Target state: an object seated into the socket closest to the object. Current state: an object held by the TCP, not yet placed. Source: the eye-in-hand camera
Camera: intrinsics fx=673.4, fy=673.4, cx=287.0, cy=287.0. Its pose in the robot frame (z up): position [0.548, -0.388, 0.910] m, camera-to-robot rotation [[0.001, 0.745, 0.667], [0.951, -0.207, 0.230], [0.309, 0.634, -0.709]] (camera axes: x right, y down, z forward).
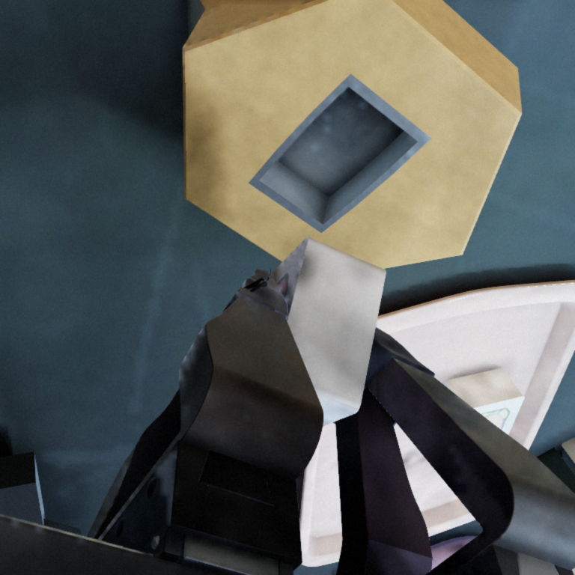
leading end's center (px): (317, 278)
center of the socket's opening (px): (334, 161)
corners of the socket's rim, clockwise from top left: (346, 85), (419, 142), (324, 225), (257, 179)
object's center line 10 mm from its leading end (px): (309, 312)
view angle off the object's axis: 63°
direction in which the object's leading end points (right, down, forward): [0.23, -0.87, 0.44]
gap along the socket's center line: 23 mm
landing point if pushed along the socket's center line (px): (329, 220)
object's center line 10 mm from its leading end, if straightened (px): (311, 306)

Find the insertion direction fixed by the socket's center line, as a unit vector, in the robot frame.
[-0.09, 0.48, -0.87]

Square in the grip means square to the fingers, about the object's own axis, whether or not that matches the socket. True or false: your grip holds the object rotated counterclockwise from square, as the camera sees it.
True

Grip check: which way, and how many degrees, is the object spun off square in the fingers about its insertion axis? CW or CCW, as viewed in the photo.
CCW 7°

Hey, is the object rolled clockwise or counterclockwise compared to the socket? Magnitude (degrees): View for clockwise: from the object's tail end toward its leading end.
10° counterclockwise

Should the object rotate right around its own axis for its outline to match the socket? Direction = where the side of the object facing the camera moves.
yes

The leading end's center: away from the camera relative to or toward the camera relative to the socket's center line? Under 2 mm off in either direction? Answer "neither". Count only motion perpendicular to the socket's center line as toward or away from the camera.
away

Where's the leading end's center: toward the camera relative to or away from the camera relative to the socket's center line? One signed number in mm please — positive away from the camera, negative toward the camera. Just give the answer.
20

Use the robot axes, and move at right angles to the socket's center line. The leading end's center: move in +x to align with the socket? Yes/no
no

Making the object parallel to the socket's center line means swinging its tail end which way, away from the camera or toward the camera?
toward

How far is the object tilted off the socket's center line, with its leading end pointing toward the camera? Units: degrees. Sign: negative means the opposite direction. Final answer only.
16

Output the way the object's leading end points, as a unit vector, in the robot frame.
[-0.35, 0.50, -0.79]

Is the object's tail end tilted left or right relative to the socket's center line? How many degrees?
1° left

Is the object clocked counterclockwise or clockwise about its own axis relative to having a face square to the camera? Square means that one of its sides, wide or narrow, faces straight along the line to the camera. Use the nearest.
clockwise

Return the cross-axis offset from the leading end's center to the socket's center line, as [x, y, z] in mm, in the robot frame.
[-20.1, -0.3, 1.9]
